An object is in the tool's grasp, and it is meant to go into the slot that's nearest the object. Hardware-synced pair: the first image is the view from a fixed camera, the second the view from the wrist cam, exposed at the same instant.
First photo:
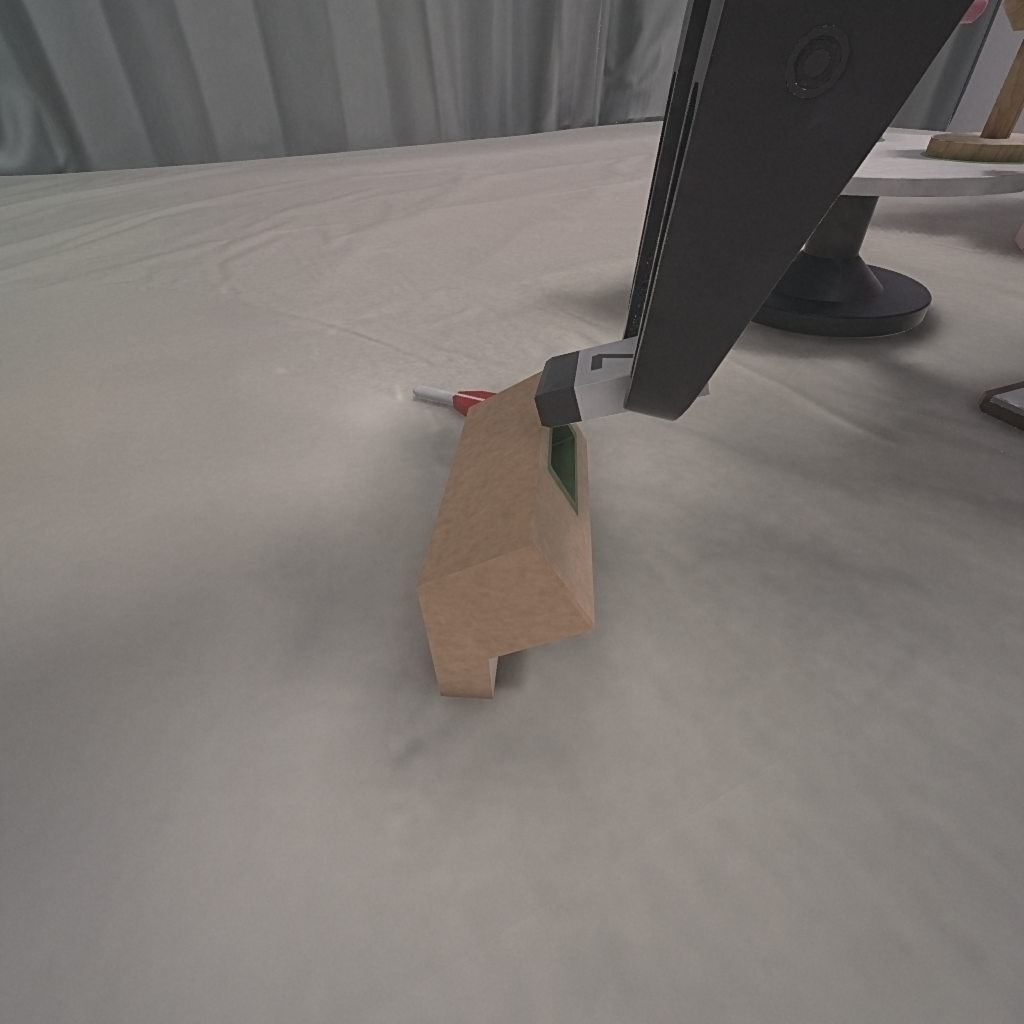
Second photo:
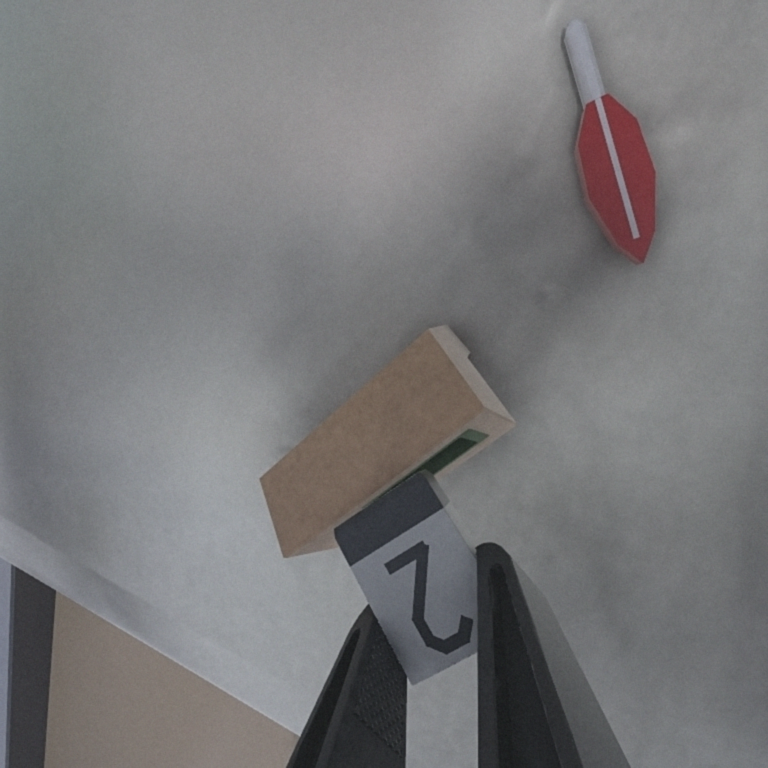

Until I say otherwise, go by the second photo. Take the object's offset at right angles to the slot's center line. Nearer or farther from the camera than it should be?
nearer
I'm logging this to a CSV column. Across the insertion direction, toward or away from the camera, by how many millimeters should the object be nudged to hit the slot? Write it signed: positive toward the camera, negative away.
-15.2
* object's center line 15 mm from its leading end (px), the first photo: (607, 377)
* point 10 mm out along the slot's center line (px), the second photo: (443, 504)
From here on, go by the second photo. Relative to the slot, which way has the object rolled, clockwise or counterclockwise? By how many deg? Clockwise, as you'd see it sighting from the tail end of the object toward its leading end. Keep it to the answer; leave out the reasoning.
clockwise, 7.9°
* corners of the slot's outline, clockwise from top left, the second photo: (372, 501), (460, 437), (478, 442), (397, 500)
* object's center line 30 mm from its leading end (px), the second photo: (453, 625)
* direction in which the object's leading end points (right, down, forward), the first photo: [-0.95, 0.16, 0.28]
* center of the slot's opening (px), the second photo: (425, 471)
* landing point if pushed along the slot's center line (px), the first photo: (526, 400)
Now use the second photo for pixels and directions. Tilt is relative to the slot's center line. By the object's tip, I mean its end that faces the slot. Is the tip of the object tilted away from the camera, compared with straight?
No
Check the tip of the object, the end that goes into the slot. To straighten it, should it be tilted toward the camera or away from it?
Away from it
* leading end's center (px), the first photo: (543, 391)
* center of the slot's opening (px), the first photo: (564, 449)
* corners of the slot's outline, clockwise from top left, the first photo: (553, 401), (574, 436), (575, 503), (550, 465)
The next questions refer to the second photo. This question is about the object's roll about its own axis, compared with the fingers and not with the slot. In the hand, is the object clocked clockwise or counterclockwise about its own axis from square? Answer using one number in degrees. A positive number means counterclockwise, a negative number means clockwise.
-7.2
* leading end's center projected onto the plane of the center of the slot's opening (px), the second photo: (371, 481)
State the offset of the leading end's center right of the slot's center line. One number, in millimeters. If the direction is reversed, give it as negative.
-13.4
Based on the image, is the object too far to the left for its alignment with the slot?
Yes
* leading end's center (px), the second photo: (379, 498)
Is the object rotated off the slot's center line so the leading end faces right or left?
left
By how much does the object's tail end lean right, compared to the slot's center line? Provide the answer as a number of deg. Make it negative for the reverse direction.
4.1
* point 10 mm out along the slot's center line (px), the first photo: (598, 434)
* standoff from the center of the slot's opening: 4.6 mm
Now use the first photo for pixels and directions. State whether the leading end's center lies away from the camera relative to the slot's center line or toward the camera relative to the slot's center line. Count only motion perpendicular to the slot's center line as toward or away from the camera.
toward
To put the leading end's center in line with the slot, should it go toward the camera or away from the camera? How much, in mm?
away, 13.6 mm
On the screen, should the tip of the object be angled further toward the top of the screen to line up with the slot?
No
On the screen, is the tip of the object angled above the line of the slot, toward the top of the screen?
Yes
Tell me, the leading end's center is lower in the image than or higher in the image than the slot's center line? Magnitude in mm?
higher, 15.1 mm
